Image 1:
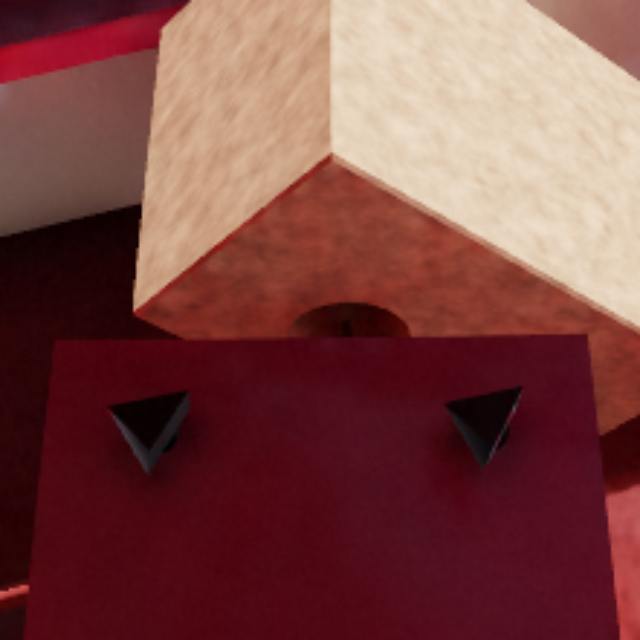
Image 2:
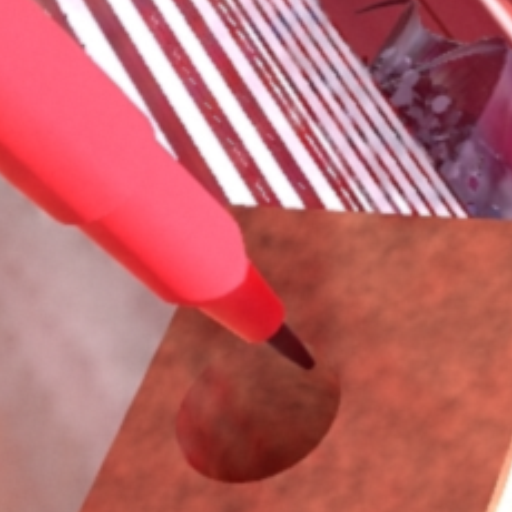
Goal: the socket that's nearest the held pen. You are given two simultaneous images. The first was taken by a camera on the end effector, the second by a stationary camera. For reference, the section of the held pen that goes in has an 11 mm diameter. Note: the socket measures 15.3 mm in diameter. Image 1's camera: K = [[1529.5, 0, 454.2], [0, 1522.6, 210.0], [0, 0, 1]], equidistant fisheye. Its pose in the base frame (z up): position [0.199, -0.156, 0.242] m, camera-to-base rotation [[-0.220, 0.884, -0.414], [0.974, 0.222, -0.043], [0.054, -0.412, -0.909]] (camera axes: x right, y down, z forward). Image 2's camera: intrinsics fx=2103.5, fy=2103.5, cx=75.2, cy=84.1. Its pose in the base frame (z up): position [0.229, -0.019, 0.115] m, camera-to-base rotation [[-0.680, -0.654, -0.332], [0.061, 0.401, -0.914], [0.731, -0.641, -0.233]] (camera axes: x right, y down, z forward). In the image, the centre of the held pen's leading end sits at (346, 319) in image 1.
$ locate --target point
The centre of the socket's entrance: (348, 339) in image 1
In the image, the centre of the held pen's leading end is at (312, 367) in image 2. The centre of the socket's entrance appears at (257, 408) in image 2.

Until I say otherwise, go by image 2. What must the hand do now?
Swing the held pen's back end 12 deg to the right, pivoting on its leading end. Move the held pen 0.0060 m to the left. Then guide it straight in.
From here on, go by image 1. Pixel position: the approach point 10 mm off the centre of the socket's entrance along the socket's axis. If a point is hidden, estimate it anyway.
(349, 408)
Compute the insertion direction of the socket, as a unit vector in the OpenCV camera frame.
[-0.06, -0.76, 0.65]
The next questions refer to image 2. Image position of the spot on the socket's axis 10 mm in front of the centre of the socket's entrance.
(214, 338)
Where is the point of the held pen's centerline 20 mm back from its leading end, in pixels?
(182, 244)
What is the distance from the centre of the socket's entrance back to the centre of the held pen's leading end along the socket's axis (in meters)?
0.0012
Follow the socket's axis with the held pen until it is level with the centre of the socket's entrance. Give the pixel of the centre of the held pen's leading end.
(317, 376)
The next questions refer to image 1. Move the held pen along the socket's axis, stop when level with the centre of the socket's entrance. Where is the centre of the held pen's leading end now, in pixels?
(346, 310)
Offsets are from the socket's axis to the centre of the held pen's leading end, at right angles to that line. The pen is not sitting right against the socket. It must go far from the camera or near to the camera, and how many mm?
Far from the camera, by 6.0 mm.
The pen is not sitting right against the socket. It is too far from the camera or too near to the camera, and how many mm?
Too near to the camera, by 6.0 mm.
